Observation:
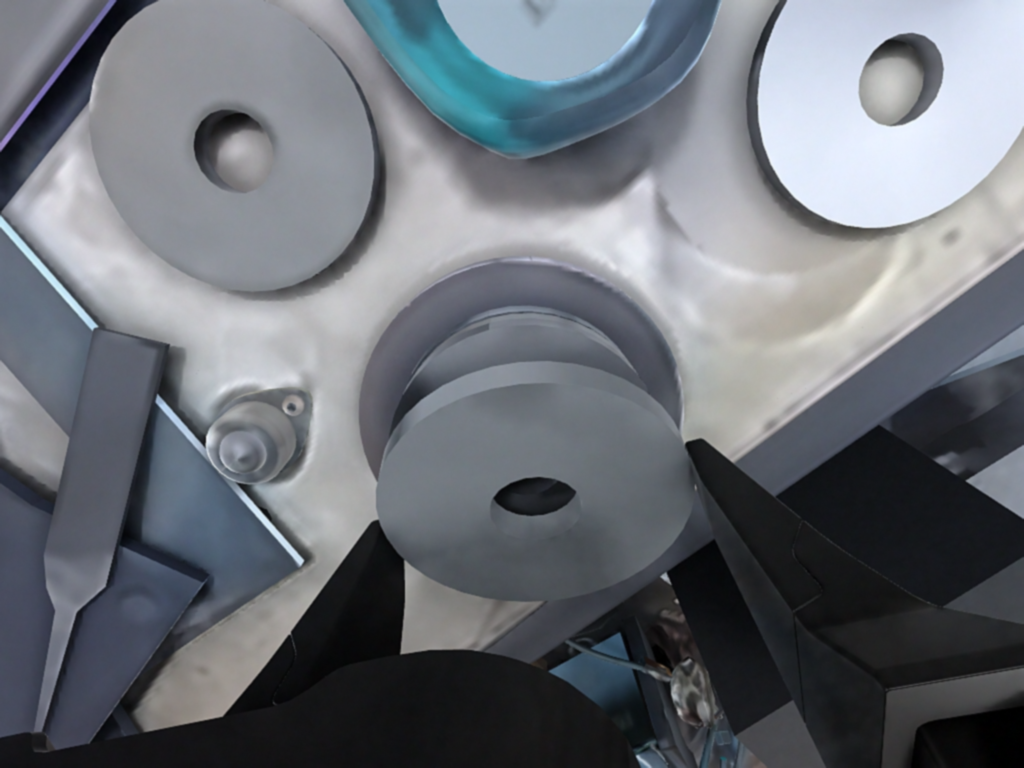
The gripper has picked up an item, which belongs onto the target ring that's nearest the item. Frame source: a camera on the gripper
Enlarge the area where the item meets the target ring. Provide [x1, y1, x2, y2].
[310, 180, 830, 700]
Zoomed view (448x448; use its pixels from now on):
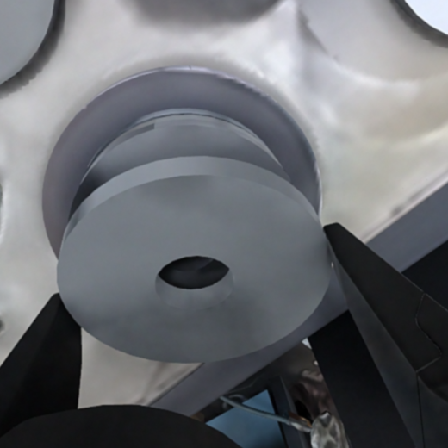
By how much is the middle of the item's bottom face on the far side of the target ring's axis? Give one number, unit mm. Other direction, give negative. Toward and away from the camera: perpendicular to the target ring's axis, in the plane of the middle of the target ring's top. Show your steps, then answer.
Leading end at [192, 263], target ring at [186, 240]
Gap along the axis ≈ 15.1 mm
Pushed straight on, it lands at [190, 239]
Its miss has a component of 0.4 px closer to the camera
Scale that way ≈ 2.88 px/mm
Offset = 0.4 / 2.88 = 0.1 mm
Answer: -0.1
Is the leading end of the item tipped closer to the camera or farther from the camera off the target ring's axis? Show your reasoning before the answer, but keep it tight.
Leading end at [192, 263]
10 mm back along its center line: [195, 291]
If it were straight, that would be at [194, 282]
The difference has a component of 9.7 px farther from the camera
At about 3.26 px/mm, that's 9.7 / 3.26 = 3.0 mm
Its back end leans asin(3.0 / 10) = 17° that way, so its leading end points closer to the camera
Answer: closer
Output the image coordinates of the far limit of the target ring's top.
[195, 340]
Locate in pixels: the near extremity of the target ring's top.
[175, 124]
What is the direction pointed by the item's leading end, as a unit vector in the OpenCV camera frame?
[-0.03, -0.60, 0.80]
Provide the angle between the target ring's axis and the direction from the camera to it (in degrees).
27°
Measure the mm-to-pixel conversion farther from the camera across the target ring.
2.9
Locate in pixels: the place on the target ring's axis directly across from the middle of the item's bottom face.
[188, 264]
